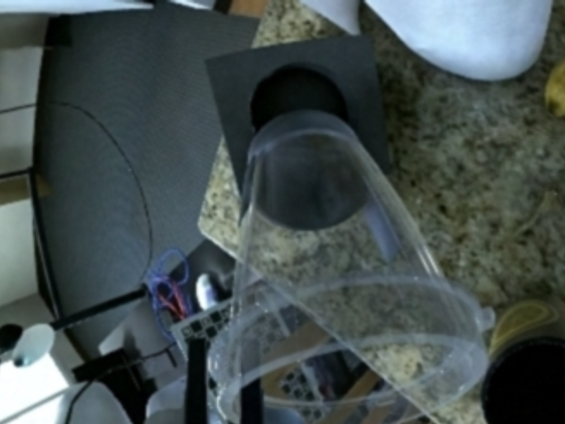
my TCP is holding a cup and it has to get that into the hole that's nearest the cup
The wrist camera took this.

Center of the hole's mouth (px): (304, 113)
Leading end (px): (304, 158)
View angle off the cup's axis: 32°
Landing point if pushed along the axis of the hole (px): (299, 153)
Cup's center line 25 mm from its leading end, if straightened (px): (310, 164)

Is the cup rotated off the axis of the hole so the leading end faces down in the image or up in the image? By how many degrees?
23° up

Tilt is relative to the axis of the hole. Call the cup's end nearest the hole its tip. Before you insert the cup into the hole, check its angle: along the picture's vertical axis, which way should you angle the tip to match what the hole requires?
Down

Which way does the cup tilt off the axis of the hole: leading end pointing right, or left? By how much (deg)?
2° left

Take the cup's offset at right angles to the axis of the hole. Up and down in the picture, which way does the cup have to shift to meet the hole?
Up

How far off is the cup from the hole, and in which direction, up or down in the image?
29.9 mm down
